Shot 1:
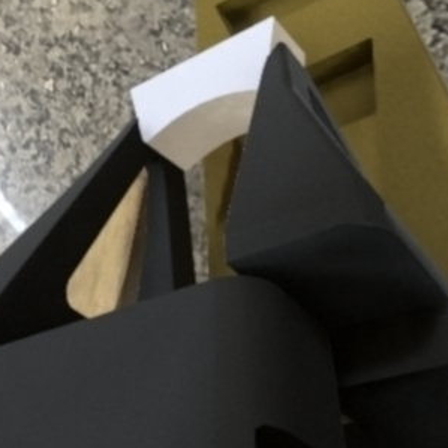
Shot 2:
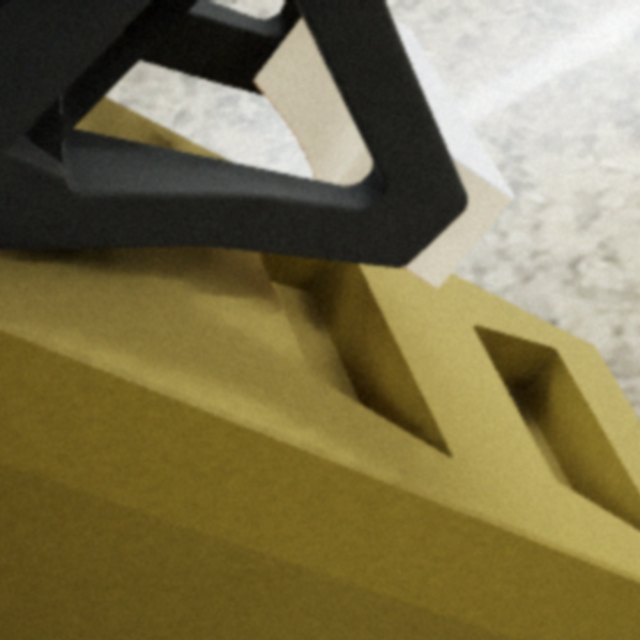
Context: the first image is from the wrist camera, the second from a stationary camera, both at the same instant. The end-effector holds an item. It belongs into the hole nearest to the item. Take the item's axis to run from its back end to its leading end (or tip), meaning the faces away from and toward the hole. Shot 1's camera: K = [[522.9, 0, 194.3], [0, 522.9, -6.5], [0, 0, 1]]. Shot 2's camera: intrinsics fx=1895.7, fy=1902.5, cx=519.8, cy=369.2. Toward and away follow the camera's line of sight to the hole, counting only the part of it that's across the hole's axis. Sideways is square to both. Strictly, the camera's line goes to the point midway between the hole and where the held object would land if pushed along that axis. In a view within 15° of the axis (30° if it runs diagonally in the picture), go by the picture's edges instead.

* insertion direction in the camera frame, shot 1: [0.57, 0.62, 0.54]
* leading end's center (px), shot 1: (236, 116)
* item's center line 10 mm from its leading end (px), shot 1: (216, 99)
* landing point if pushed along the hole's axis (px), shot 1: (263, 142)
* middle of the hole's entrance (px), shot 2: (338, 318)
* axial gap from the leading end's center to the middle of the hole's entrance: 15.4 mm
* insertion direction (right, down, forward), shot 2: [-0.64, 0.70, 0.32]
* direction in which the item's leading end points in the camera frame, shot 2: [-0.63, 0.71, 0.32]
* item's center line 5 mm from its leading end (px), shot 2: (356, 145)
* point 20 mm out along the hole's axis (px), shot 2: (420, 221)
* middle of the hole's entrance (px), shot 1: (301, 103)
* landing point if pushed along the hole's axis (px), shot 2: (276, 244)
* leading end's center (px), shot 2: (336, 170)
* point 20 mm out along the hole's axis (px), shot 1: (268, 67)
